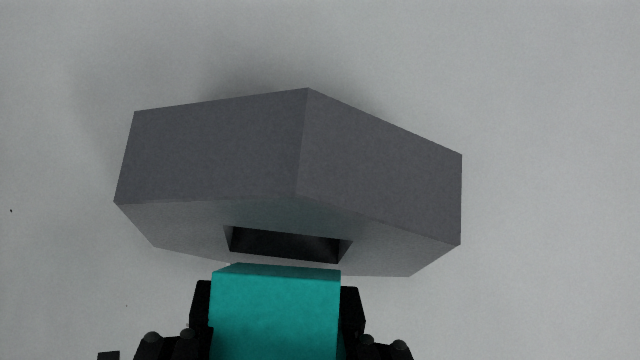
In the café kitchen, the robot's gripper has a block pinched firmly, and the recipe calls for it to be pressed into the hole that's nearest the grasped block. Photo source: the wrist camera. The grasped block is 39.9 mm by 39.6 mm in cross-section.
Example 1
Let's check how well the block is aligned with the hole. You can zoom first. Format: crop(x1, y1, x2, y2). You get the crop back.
crop(150, 120, 390, 360)
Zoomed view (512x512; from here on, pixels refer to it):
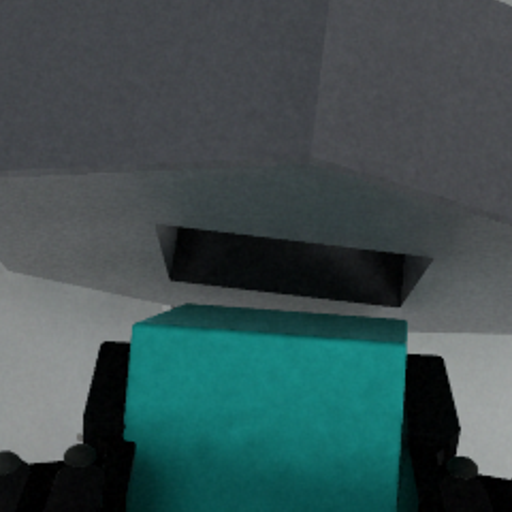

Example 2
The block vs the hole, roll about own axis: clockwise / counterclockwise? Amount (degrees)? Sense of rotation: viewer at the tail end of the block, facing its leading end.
7° counterclockwise

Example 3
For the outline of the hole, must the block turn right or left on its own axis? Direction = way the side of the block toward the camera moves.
right

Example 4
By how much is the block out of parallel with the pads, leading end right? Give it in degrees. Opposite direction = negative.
0

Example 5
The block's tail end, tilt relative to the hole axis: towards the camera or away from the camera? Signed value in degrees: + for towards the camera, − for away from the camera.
-15

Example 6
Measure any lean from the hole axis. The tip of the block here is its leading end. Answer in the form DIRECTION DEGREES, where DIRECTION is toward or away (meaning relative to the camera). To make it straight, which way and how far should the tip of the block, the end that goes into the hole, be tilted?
away 15

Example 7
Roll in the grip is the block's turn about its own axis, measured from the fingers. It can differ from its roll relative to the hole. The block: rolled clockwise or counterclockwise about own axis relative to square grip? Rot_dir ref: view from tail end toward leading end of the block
counterclockwise

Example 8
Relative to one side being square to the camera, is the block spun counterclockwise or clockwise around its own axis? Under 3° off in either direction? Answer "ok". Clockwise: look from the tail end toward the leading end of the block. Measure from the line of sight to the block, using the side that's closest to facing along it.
counterclockwise
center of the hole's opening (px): [289, 270]
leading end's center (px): [283, 320]
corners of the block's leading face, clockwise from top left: [131, 322], [183, 302], [408, 319], [407, 343]
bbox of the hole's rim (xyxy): [153, 223, 434, 308]
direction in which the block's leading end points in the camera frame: [0.07, -0.99, 0.07]
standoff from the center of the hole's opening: 8.2 mm
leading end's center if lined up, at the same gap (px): [283, 320]
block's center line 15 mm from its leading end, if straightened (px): [271, 416]
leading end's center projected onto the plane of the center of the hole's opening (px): [289, 270]
